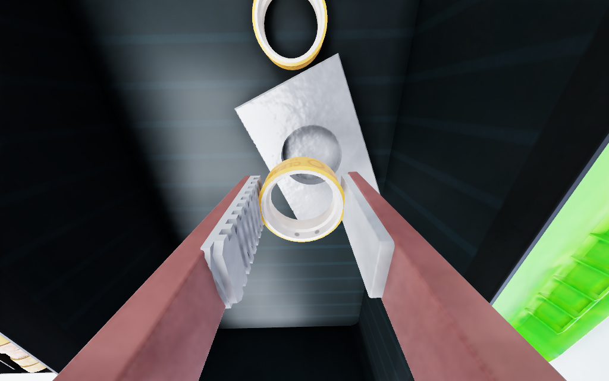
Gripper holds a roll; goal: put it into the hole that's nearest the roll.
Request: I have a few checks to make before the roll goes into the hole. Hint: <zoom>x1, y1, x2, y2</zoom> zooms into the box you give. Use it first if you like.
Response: <zoom>170, 80, 360, 270</zoom>
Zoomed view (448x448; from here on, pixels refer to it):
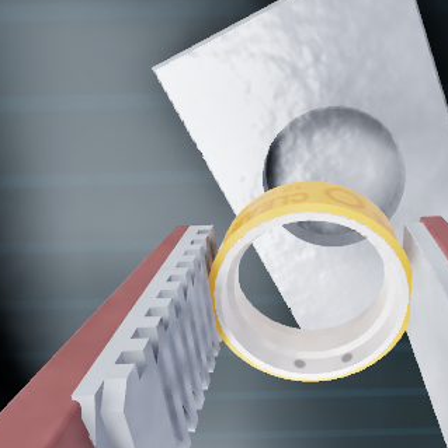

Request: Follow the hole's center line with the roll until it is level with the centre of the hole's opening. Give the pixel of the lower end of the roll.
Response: (311, 212)

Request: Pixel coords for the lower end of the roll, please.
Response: (311, 266)

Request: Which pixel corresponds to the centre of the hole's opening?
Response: (334, 181)

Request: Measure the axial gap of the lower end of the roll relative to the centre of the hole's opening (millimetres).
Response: 30.7

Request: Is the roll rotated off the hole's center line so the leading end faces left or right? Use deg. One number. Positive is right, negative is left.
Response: 0

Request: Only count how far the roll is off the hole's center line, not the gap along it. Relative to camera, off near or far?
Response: Far

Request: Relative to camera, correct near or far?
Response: Near

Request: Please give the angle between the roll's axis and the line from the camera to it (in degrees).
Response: 27

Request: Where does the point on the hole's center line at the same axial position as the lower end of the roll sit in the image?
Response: (341, 227)

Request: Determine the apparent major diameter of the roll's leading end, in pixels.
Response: 178

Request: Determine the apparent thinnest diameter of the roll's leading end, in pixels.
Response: 158

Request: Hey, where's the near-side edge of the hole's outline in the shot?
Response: (329, 106)

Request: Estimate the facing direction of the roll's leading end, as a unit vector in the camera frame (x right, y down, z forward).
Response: [-0.02, -0.44, 0.90]

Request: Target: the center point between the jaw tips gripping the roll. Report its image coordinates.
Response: (311, 271)

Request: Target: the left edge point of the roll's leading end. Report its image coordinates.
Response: (222, 273)
